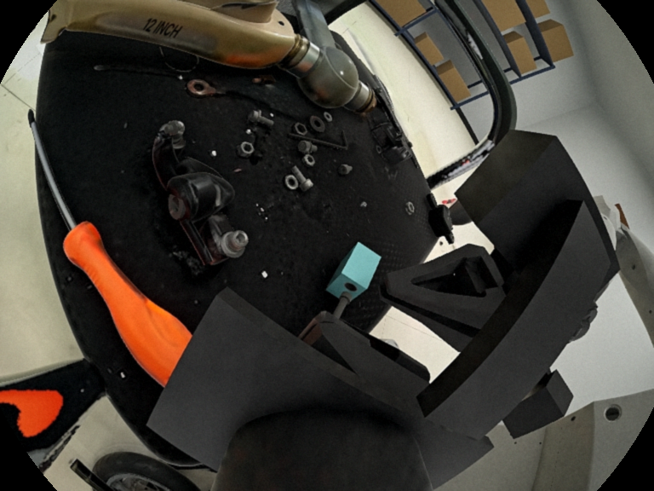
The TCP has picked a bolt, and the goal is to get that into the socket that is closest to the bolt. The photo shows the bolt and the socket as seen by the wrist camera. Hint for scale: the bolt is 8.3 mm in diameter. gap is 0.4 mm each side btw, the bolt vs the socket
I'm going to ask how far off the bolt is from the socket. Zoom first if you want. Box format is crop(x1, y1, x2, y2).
crop(300, 250, 400, 350)
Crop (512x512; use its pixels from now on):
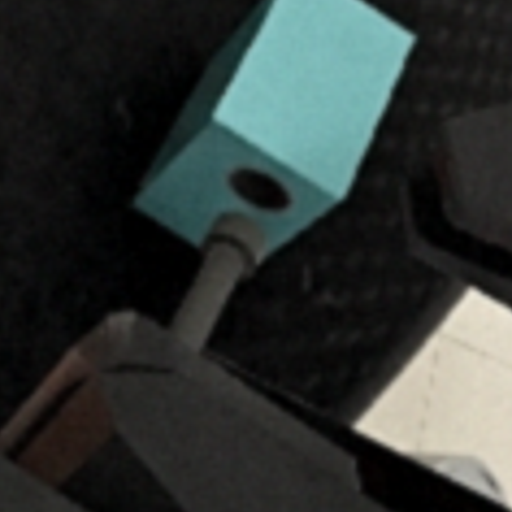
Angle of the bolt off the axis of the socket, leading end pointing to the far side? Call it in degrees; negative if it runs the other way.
12.2
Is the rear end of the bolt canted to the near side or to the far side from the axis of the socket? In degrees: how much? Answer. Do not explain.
12.2° to the near side
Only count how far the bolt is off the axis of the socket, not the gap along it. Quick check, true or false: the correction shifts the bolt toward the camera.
False
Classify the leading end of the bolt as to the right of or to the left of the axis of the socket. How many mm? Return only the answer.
0.4 mm right
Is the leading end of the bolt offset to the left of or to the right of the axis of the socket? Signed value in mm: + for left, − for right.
-0.4
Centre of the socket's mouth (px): (259, 190)
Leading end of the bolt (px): (241, 230)
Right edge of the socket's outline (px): (288, 204)
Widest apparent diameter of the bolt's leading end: 60 px
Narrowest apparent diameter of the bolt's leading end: 39 px
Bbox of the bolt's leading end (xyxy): [214, 208, 269, 252]
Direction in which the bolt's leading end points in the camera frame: [0.41, -0.53, 0.74]
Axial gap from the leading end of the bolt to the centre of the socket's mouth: 8.1 mm
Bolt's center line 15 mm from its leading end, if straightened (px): (195, 321)
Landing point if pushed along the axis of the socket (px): (265, 184)
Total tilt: 12.3°
